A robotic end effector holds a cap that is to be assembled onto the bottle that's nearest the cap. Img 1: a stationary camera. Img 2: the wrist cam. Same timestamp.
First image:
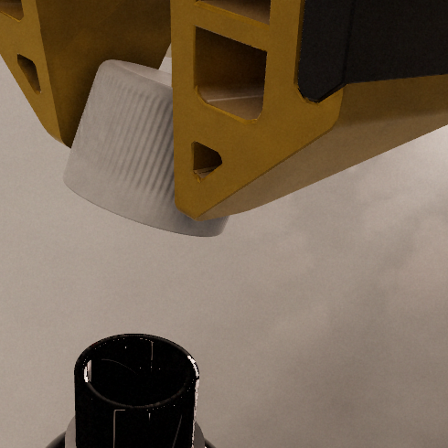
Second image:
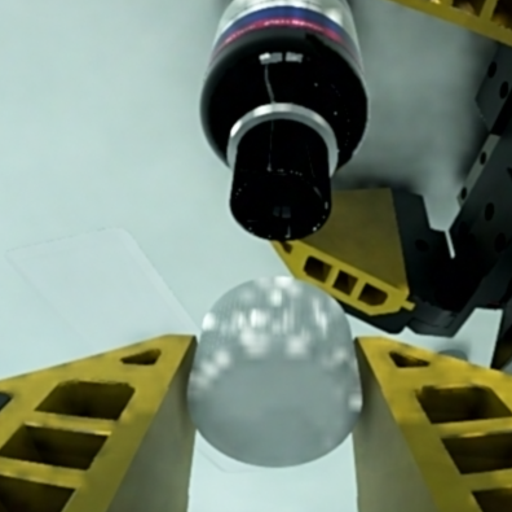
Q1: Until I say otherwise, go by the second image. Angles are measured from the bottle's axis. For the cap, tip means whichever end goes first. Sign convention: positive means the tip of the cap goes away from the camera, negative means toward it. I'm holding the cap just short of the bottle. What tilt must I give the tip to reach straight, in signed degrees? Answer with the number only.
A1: -24
